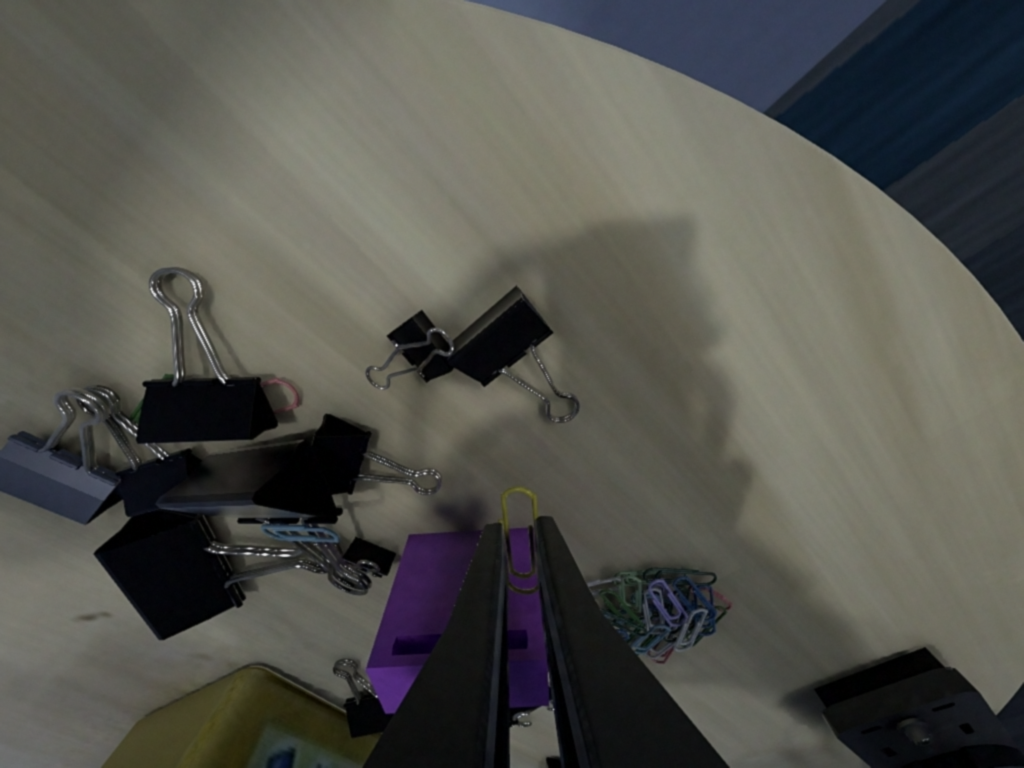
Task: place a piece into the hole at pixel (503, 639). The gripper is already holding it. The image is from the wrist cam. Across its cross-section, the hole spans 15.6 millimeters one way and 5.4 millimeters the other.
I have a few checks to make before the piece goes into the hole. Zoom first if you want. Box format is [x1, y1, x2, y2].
[400, 480, 650, 730]
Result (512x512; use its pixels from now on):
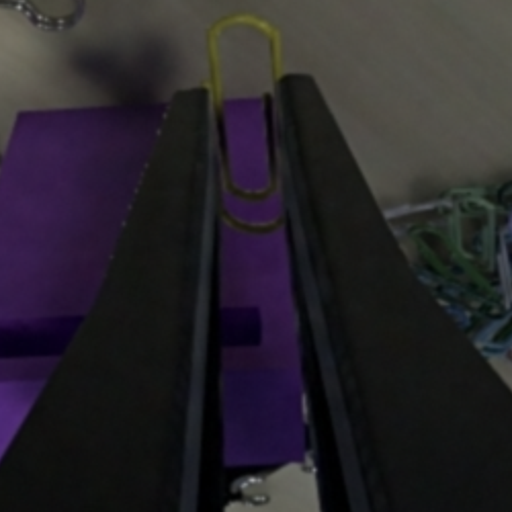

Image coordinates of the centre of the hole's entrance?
(211, 327)

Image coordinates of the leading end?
(254, 232)

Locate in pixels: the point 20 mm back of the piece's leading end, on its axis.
(246, 135)

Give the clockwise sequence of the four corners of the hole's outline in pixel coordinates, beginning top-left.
(161, 311), (261, 305), (263, 345), (159, 350)

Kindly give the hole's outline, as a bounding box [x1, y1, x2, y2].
[159, 305, 263, 350]

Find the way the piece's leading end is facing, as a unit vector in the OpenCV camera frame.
[0.07, 0.92, 0.38]

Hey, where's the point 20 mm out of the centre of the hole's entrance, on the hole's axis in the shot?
(200, 244)

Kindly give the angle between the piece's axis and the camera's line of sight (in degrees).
36

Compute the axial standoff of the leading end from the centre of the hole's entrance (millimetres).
12.4

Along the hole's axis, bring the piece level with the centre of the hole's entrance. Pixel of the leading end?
(258, 281)

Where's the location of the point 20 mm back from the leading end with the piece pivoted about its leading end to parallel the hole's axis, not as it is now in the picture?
(247, 141)

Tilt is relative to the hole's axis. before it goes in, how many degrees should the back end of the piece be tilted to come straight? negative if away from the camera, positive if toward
+3°

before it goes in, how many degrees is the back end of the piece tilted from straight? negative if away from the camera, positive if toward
-3°

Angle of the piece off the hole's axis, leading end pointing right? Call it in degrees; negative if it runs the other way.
0

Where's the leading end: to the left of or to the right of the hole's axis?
Right

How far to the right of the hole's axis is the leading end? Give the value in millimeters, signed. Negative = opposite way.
8.1

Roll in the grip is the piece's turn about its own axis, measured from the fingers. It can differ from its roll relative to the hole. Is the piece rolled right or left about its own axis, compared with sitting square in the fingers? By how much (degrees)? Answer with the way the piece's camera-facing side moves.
10° left

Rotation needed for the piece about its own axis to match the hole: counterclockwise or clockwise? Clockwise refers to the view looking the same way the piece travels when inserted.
Counterclockwise

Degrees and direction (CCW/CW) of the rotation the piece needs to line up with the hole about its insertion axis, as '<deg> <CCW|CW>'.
9 CCW

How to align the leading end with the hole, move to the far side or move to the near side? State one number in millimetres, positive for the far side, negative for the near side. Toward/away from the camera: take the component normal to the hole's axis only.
-5.5
